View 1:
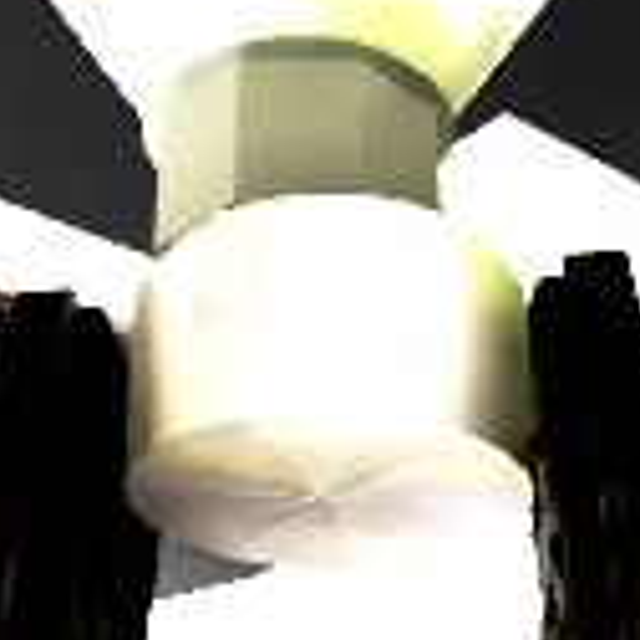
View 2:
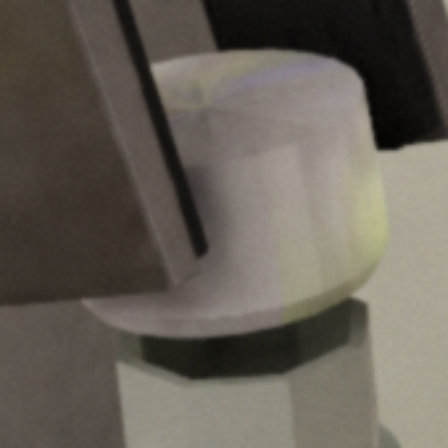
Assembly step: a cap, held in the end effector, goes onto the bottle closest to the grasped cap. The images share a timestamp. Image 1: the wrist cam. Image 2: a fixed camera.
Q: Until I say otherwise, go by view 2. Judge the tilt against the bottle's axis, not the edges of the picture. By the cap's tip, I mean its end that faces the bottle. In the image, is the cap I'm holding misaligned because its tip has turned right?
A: Yes
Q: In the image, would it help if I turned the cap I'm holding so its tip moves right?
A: No
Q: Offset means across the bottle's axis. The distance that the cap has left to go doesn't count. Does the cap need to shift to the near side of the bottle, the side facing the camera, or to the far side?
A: near
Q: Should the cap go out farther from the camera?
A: No
